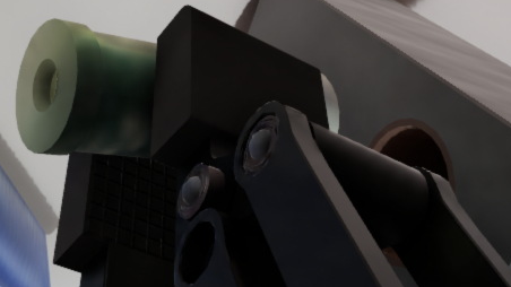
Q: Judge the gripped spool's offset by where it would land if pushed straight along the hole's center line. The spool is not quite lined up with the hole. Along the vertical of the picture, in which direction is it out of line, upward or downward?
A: Upward
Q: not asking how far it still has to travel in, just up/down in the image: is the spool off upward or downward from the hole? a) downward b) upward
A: b
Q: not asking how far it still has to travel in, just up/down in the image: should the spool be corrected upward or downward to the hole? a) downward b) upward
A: a
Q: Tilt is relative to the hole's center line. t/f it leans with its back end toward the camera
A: true
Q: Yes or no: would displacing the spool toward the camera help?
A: Yes
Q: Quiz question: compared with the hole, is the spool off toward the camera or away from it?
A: Away from it
